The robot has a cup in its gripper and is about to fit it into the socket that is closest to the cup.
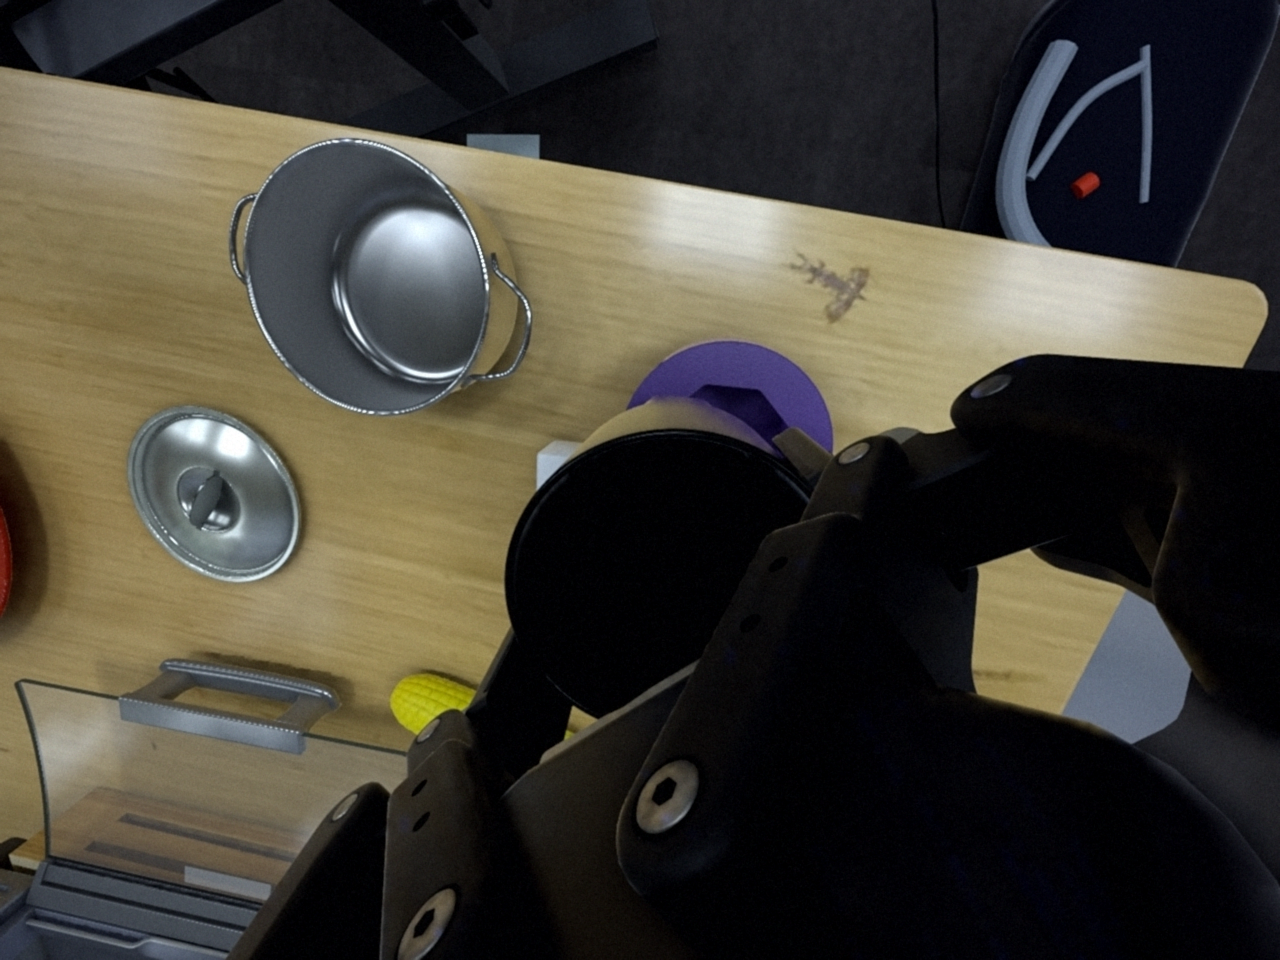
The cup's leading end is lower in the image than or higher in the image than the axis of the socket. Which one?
Higher
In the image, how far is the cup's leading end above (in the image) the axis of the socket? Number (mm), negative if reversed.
2.9
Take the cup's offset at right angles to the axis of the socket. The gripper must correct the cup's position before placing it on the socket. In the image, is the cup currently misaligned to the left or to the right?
To the left
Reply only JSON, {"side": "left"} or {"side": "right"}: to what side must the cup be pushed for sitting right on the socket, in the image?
{"side": "right"}
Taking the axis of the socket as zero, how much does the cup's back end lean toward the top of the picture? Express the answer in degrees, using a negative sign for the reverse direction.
-0.2
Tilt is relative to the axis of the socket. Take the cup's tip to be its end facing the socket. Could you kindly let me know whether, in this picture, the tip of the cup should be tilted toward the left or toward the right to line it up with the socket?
The tip should be tilted toward the right.
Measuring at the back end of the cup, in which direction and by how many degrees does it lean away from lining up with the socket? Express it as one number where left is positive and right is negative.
-3.8°
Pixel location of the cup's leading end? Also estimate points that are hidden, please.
(674, 452)
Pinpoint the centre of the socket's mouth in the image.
(723, 449)
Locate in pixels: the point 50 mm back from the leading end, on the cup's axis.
(674, 487)
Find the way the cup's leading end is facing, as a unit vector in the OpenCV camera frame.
[0.06, -0.30, 0.95]
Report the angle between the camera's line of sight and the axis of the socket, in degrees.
13.8 deg
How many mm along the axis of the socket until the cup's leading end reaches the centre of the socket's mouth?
Unclear when looking along the axis: about 14 to 41 mm. A look from the side would help.
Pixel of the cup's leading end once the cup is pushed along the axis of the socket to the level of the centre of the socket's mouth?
(677, 442)
